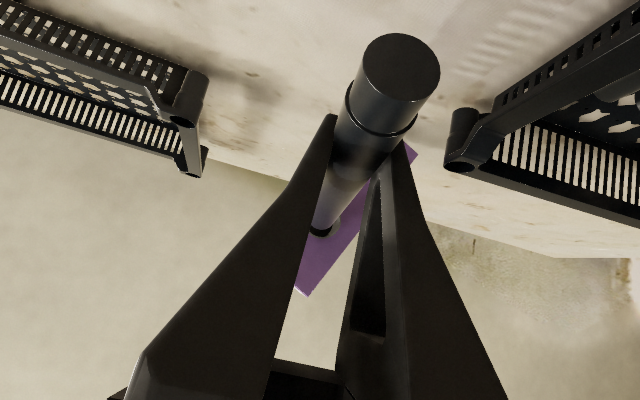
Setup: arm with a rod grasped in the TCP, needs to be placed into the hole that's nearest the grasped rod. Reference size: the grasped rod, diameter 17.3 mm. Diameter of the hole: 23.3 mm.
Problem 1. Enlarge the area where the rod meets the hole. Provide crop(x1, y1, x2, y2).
crop(280, 170, 390, 280)
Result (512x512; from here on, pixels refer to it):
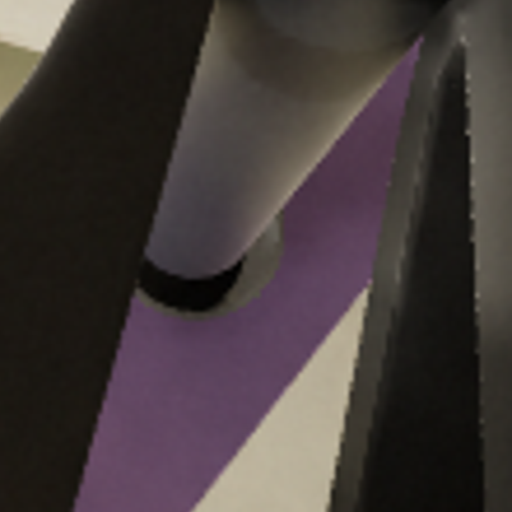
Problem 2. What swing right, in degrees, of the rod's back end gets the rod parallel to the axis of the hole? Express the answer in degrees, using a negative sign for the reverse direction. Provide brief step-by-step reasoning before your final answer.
Leading end at [192, 213]
50 mm back along its center line: [249, 108]
If it were straight, that would be at [303, 142]
The difference has a component of 52.9 px left
At about 9.75 px/mm, that's 52.9 / 9.75 = 5.4 mm
Its back end leans asin(5.4 / 50) = 6° that way, so its leading end points right
=> +6
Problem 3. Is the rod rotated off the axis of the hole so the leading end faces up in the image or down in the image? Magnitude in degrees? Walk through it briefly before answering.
Leading end at [192, 213]
50 mm back along its center line: [249, 108]
If it were straight, that would be at [303, 142]
The difference has a component of 32.4 px up in the image
At about 9.9 px/mm, that's 32.4 / 9.9 = 3.3 mm
Its back end leans asin(3.3 / 50) = 4° that way, so its leading end points down in the image
=> 4° down
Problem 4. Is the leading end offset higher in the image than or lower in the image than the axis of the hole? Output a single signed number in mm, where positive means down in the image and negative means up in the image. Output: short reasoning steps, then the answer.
Leading end at [192, 213], hole at [195, 225]
Gap along the axis ≈ 6.3 mm
Pushed straight in, it lands at [182, 219]
Its miss has a component of 5.8 px up in the image
Scale that way ≈ 7.26 px/mm
Offset = 5.8 / 7.26 = 0.8 mm
=> -0.8
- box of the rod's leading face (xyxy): [127, 149, 257, 278]
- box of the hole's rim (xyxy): [111, 142, 277, 311]
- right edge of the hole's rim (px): [278, 228]
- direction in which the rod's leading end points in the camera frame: [-0.11, 0.26, 0.96]
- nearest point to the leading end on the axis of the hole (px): [206, 219]
